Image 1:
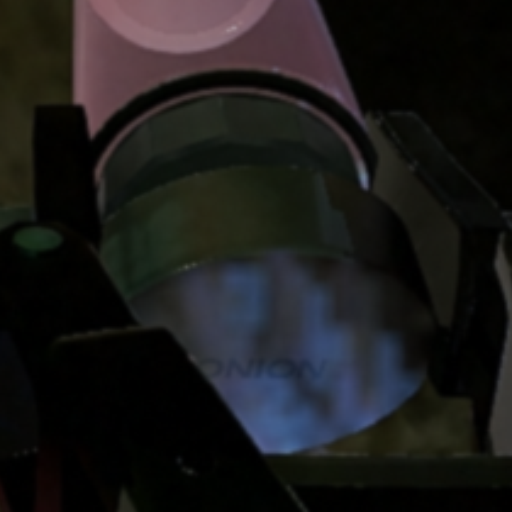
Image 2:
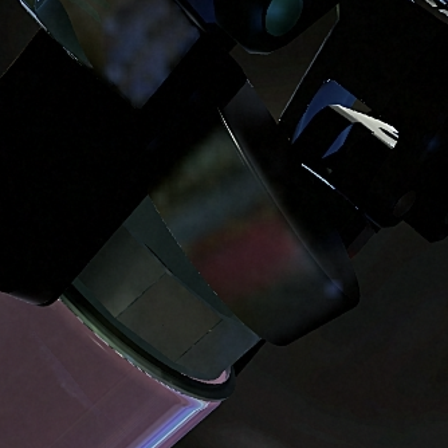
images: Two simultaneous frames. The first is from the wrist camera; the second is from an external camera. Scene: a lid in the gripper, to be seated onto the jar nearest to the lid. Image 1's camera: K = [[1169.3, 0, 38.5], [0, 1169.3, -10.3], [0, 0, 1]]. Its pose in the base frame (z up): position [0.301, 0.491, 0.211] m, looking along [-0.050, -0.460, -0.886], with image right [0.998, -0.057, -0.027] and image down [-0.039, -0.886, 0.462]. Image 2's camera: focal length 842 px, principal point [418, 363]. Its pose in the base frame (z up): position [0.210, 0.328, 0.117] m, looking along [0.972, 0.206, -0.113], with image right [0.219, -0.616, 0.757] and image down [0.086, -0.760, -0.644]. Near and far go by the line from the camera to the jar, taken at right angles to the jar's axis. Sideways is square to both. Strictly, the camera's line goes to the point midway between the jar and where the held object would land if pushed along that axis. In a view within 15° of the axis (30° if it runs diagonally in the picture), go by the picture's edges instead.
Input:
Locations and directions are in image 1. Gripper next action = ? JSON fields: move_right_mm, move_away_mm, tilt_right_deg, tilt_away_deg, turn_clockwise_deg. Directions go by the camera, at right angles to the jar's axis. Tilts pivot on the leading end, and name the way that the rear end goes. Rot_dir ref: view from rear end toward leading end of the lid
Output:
{"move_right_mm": 0.0, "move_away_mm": -0.2, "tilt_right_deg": 0, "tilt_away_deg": -12, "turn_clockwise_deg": 0}
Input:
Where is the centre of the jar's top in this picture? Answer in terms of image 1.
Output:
[236, 250]
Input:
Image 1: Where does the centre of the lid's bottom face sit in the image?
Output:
[241, 279]
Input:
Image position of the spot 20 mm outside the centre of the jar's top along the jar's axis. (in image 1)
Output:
[257, 362]
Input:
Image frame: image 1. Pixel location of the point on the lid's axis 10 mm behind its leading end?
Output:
[254, 346]
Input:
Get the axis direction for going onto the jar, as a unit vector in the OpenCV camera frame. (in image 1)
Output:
[0.03, -0.46, 0.89]
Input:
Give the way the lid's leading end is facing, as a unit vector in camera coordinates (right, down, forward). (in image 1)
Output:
[-0.02, -0.63, 0.78]
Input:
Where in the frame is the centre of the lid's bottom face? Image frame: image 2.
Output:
[209, 213]
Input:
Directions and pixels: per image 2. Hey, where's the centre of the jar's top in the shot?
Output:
[180, 237]
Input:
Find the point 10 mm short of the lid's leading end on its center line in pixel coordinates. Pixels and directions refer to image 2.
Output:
[268, 178]
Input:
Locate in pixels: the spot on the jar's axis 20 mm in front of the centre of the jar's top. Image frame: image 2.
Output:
[283, 143]
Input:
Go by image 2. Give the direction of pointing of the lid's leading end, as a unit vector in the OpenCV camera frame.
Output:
[-0.87, 0.48, 0.12]
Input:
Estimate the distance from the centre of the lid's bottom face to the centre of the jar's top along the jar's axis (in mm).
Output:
5.5 mm
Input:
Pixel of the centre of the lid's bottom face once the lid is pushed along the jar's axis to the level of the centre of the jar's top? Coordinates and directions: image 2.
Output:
[181, 238]
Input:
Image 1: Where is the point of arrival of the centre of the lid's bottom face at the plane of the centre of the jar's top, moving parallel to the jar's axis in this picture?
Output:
[236, 251]
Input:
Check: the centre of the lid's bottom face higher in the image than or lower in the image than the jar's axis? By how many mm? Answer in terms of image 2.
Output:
Lower, 0.1 mm
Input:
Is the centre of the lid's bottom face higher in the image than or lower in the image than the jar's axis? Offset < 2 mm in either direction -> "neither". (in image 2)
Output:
neither
